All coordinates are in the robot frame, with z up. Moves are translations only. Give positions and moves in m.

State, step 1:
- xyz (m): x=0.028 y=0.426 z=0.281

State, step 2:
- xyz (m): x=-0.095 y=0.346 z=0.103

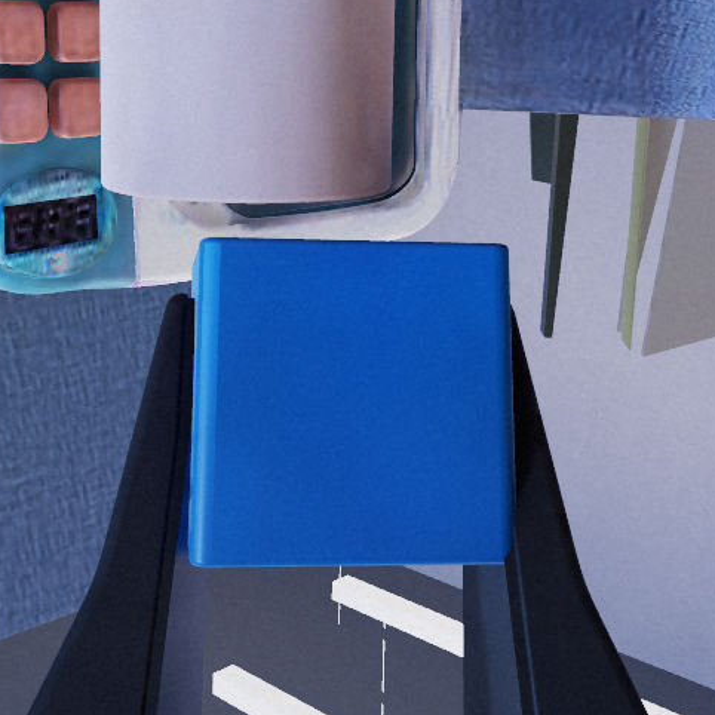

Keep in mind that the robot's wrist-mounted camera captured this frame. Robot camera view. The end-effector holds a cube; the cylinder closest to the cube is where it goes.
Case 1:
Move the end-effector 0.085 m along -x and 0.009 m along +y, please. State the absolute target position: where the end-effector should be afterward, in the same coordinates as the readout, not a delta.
x=-0.180 y=0.355 z=0.103
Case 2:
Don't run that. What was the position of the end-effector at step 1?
x=0.028 y=0.426 z=0.281
